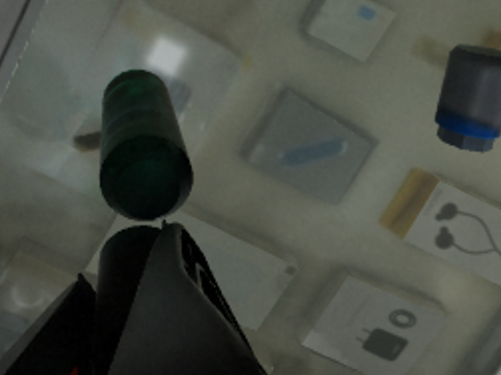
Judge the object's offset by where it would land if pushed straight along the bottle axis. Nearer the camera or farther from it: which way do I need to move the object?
Nearer the camera.
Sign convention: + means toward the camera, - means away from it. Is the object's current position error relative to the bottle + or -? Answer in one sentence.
The error is -.
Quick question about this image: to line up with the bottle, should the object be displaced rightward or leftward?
It should be displaced rightward.
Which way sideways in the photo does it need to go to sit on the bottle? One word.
right
